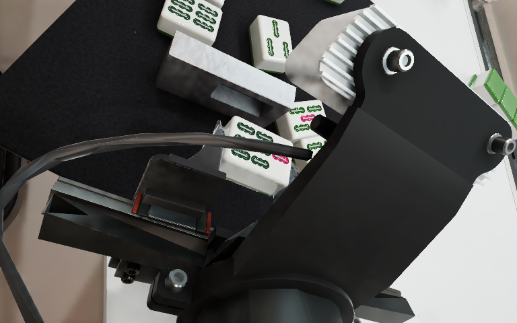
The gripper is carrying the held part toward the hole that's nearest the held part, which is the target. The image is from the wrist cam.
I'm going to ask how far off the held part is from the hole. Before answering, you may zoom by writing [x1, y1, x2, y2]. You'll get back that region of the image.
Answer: [200, 0, 440, 240]
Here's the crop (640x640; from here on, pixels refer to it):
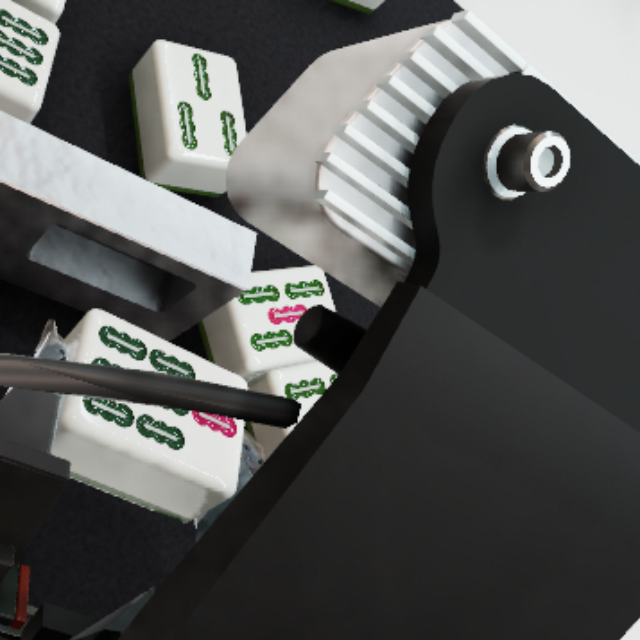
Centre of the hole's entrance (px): (111, 271)
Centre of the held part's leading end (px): (153, 362)
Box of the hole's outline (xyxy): [24, 221, 200, 313]
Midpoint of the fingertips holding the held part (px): (135, 402)
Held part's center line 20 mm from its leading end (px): (140, 431)
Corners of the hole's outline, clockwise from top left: (53, 221), (200, 285), (161, 313), (24, 257)
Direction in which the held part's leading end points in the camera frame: [0.15, -0.84, 0.52]
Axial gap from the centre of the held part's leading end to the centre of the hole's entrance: 37.0 mm
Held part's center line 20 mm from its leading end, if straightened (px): (139, 438)
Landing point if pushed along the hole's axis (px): (177, 234)
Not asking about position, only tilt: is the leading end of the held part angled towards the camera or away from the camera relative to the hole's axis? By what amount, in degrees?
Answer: 11.6° away
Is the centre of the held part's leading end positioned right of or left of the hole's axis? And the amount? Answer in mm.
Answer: 15.5 mm right
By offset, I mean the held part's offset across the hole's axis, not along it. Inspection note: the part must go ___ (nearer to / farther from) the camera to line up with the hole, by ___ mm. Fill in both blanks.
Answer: Farther from, 25.7 mm
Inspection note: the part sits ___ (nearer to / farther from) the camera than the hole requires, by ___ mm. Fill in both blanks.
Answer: Nearer to, 25.7 mm
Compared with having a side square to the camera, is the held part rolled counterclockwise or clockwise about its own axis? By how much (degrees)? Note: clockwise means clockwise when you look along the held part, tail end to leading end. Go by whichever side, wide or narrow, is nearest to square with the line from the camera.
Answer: 23.2° clockwise
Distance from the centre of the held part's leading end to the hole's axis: 30.1 mm
